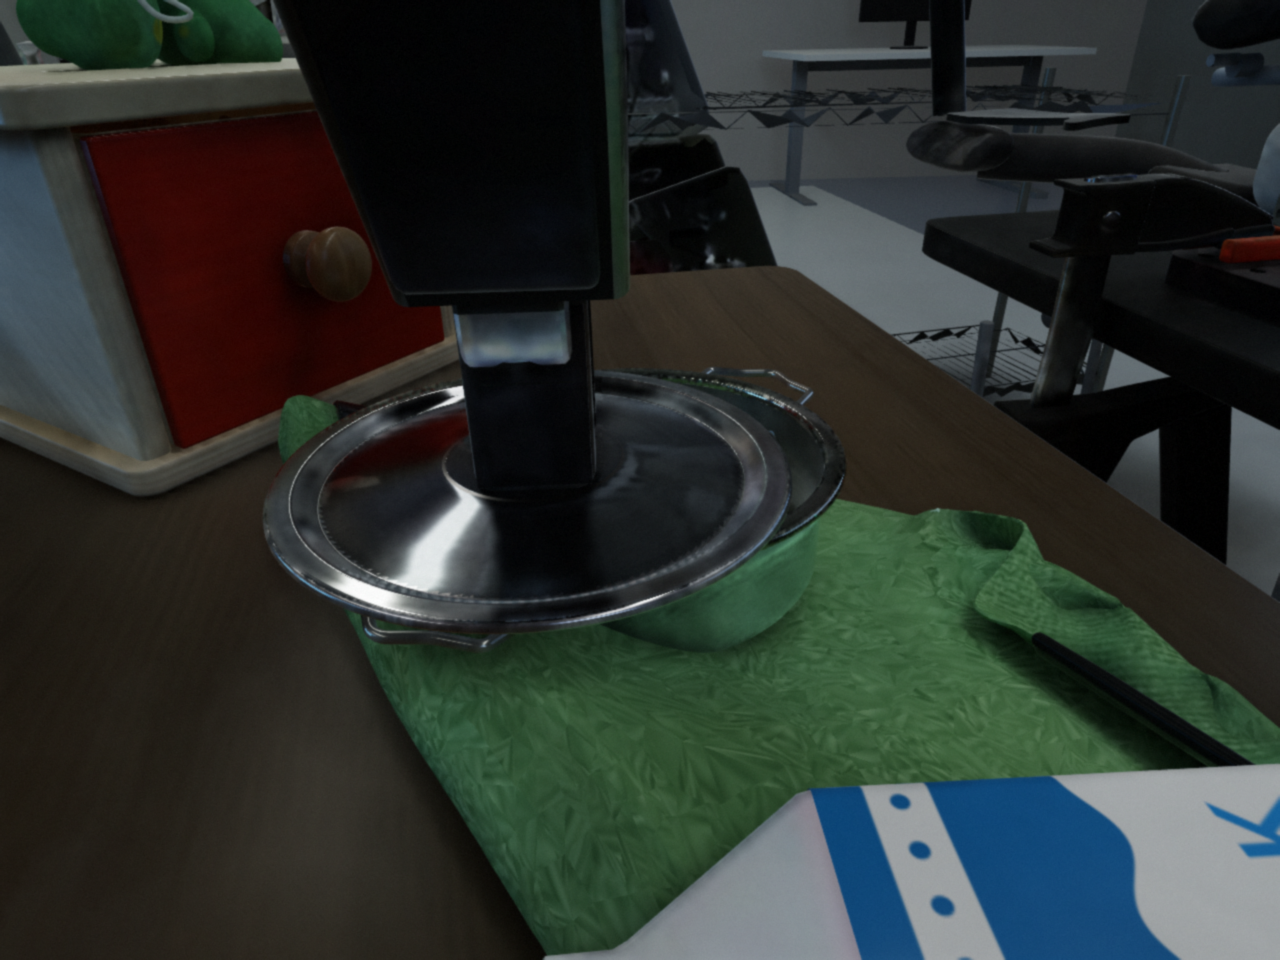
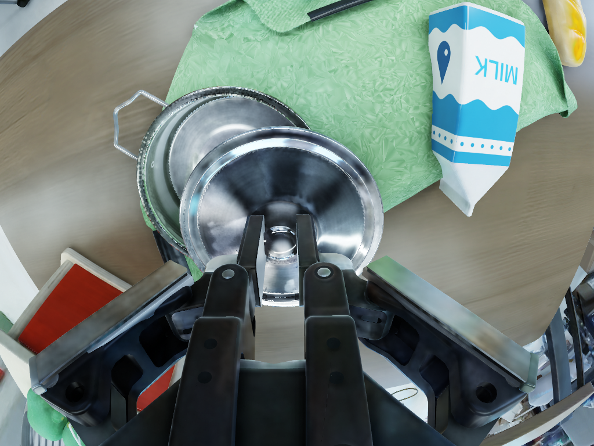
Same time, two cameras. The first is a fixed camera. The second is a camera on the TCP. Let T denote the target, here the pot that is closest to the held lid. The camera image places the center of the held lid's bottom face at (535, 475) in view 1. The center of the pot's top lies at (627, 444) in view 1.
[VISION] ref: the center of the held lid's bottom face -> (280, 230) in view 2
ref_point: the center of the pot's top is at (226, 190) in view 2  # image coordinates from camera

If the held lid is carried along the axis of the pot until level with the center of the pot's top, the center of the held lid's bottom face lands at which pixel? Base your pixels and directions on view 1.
(538, 504)

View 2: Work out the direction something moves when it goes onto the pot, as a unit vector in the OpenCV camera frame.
[-0.01, -0.50, 0.87]

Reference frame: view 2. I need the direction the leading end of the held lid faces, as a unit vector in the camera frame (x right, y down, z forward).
[-0.02, -0.49, 0.87]

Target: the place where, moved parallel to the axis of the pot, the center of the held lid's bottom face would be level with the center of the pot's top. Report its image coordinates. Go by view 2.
(281, 223)

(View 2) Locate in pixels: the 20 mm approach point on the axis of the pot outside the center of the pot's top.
(216, 209)

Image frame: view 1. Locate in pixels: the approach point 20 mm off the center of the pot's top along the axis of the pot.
(625, 361)

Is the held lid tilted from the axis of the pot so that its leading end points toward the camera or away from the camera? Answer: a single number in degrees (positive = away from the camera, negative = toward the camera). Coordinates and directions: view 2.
1

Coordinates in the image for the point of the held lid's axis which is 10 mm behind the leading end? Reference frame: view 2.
(280, 241)

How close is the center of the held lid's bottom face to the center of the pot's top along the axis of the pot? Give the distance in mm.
6.6 mm

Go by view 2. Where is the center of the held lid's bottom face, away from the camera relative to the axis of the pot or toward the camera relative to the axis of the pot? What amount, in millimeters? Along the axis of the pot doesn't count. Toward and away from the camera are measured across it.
Away, 9.9 mm

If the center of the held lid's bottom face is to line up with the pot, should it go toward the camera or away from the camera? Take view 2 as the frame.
Toward

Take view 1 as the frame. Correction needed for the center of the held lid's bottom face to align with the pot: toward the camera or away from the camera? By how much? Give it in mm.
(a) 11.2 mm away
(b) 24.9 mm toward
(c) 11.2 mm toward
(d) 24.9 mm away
d

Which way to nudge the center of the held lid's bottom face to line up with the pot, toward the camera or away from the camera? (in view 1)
Away
